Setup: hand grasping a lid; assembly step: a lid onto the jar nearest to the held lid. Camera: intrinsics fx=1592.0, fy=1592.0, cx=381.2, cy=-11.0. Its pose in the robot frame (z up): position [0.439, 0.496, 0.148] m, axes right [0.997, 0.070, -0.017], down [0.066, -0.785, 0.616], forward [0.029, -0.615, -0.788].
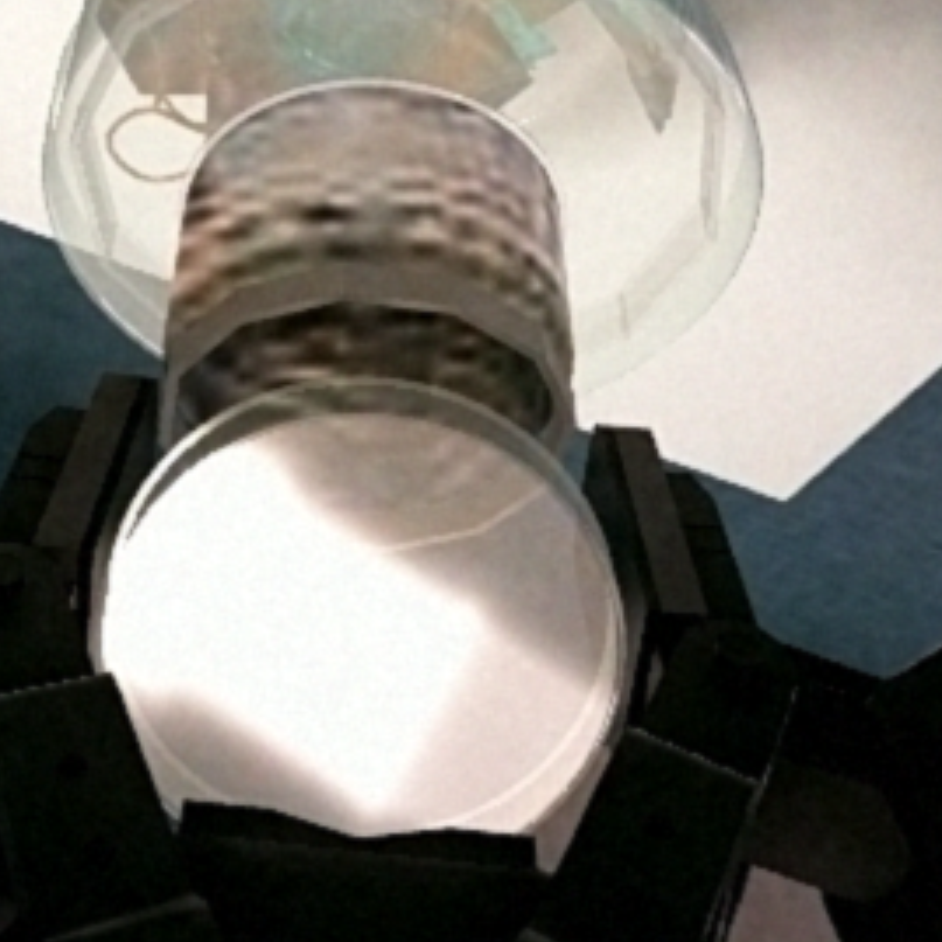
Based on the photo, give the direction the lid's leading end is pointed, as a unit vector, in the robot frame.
[0.02, -0.45, -0.89]

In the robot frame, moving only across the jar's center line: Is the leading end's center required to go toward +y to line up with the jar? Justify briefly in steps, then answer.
Move to the right ≈ 0.0 mm, along [1.00, 0.04, 0.00]
Move further from the camera ≈ -2.7 mm, along [0.04, -1.00, 0.00]
y: 0.0 × 0.04 + -2.7 × -1.0 = 2.7 mm
=> Yes

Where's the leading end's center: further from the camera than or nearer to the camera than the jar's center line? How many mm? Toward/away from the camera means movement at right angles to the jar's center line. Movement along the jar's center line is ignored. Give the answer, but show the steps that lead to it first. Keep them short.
Leading end at (360, 615), jar at (365, 432)
Gap along the axis ≈ 23.1 mm
Pushed straight on, it lands at (365, 446)
Its miss has a component of 13.2 px further from the camera
Scale that way ≈ 4.9 px/mm
Offset = 13.2 / 4.9 = 2.7 mm
=> 2.7 mm further

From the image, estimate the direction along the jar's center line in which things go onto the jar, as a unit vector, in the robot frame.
[0.00, 0.00, -1.00]

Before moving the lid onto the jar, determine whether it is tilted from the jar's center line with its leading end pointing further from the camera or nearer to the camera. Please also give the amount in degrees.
27° further

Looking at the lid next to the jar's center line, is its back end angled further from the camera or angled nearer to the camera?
Nearer
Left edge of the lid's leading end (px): (104, 608)
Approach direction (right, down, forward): [0.02, -0.62, 0.79]
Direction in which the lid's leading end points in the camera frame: [0.00, -0.19, 0.98]
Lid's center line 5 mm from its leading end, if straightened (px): (359, 657)
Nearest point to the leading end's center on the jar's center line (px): (360, 602)
